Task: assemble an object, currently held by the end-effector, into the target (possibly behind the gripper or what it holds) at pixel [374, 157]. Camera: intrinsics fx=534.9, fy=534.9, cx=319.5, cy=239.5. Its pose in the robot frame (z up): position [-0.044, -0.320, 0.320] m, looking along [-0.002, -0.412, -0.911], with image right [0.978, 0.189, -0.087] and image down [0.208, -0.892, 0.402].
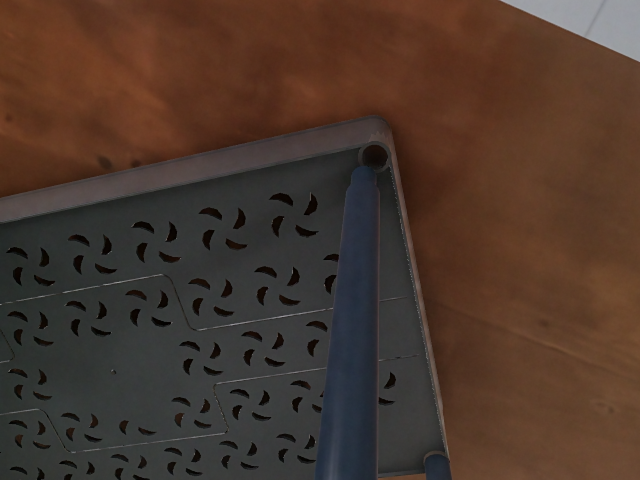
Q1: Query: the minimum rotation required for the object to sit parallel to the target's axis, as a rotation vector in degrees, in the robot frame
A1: [-10, -1, 0]
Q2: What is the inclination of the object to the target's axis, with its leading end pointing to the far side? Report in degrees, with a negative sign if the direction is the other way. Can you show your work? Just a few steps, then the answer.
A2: Leading end at [363, 177]
50 mm back along its center line: [360, 232]
If it were straight, that would be at [362, 212]
The difference has a component of 20.0 px to the far side
At about 2.22 px/mm, that's 20.0 / 2.22 = 9.0 mm
Its tail end leans asin(9.0 / 50) = 10° that way, so its leading end points to the near side
So: -10
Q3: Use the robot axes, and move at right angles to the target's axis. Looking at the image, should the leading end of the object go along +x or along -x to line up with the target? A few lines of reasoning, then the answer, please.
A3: Move right ≈ 5.2 mm, along [0.98, 0.21, 0.00]
Move to the far side ≈ -9.4 mm, along [0.21, -0.98, 0.00]
x: 5.2 × 0.98 + -9.4 × 0.21 = 3.1 mm
So: +x
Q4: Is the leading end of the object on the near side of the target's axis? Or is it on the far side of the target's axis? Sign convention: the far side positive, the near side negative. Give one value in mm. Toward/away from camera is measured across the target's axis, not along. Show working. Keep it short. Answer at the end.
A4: Leading end at [363, 177], target at [374, 157]
Gap along the axis ≈ 2.7 mm
Pushed straight in, it lands at [364, 175]
Its miss has a component of 18.2 px to the far side
Scale that way ≈ 1.94 px/mm
Offset = 18.2 / 1.94 = 9.4 mm
So: 9.4
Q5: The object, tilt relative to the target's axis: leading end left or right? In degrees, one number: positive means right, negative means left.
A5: 1
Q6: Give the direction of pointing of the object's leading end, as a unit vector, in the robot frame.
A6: [-0.03, 0.18, -0.98]
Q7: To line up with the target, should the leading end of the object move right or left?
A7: Right
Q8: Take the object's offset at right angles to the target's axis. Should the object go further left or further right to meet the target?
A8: right
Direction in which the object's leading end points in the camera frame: [0.10, -0.56, 0.82]
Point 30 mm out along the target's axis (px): [375, 175]
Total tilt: 10°
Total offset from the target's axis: 10.7 mm
